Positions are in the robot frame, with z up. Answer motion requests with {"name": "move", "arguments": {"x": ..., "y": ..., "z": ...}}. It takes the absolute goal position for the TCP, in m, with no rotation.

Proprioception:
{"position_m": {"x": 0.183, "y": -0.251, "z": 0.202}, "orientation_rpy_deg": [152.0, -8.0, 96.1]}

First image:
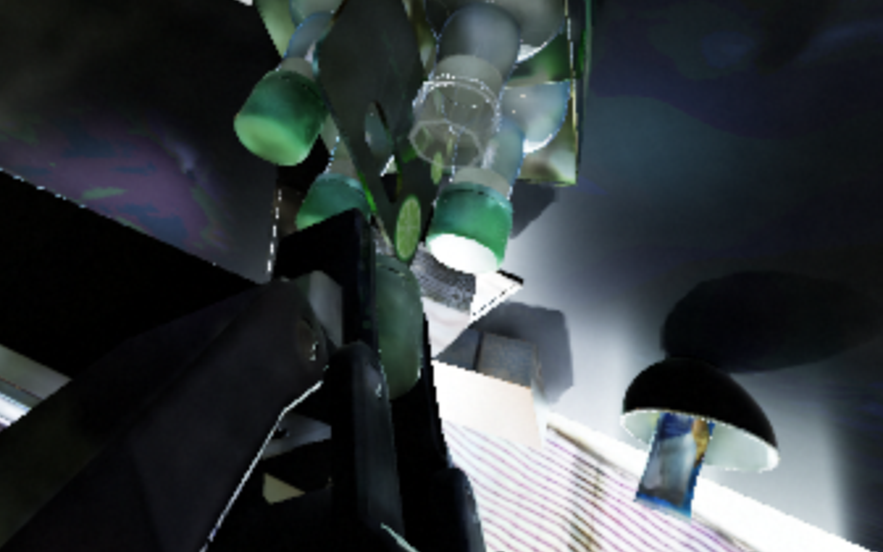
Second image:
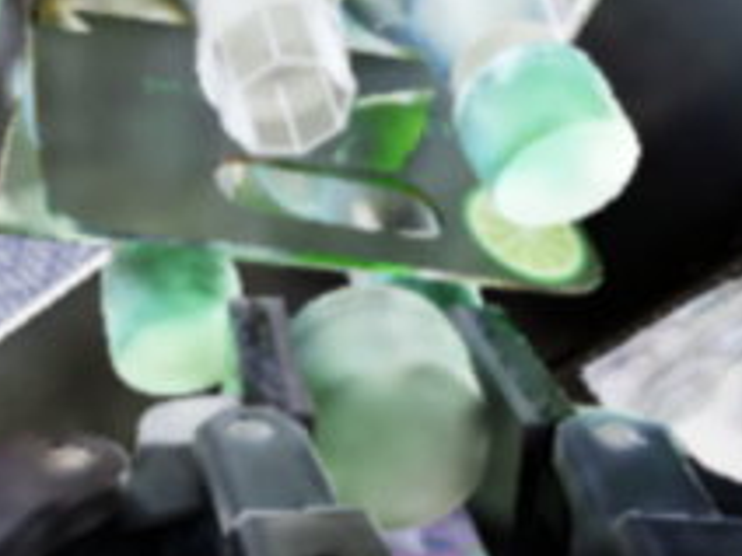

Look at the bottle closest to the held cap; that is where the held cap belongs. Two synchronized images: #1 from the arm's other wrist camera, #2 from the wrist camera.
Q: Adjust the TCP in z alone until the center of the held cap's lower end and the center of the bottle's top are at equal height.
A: {"name": "move", "arguments": {"x": 0.183, "y": -0.251, "z": 0.161}}
